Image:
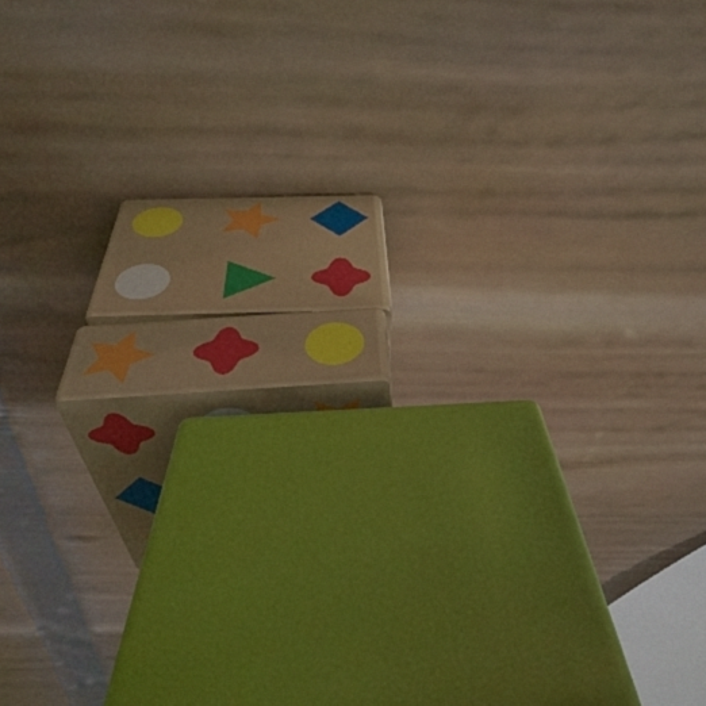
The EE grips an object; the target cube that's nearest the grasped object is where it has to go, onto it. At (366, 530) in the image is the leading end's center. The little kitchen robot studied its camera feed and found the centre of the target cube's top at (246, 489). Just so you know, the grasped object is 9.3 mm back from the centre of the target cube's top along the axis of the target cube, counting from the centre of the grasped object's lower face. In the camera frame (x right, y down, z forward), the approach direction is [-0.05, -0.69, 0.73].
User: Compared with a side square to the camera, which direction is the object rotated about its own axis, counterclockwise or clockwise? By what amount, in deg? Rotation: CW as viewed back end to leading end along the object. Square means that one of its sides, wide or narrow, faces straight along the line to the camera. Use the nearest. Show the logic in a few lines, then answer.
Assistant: Across its leading end, its midline runs from (206, 538) to (526, 521)
Square to the camera, that would run from (206, 536) to (526, 523)
So it's rolled about 1° counterclockwise
Answer: 1° counterclockwise

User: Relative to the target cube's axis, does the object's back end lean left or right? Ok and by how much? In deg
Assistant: 2° left

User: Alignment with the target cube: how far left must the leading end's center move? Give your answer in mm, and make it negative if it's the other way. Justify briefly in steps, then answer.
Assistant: Leading end at (366, 530), target cube at (246, 489)
Gap along the axis ≈ 9.3 mm
Pushed straight on, it lands at (364, 485)
Its miss has a component of 117.6 px right
Scale that way ≈ 5.42 px/mm
Offset = 117.6 / 5.42 = 21.7 mm
Answer: 21.7

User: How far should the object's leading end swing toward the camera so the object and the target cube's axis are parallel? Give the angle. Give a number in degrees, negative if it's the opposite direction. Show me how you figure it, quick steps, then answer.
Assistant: If it were straight, the object would be seen about 59° from end-on
It's seen about 48° from end-on
Its back end leans 59 - 48 = 11° toward the camera, so its leading end points away from the camera
Answer: 11
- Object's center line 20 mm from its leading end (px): (370, 628)
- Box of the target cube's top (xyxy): [49, 380, 398, 573]
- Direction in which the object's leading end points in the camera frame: [-0.03, -0.53, 0.85]
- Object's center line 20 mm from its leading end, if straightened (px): (372, 642)
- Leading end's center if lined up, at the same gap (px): (243, 534)
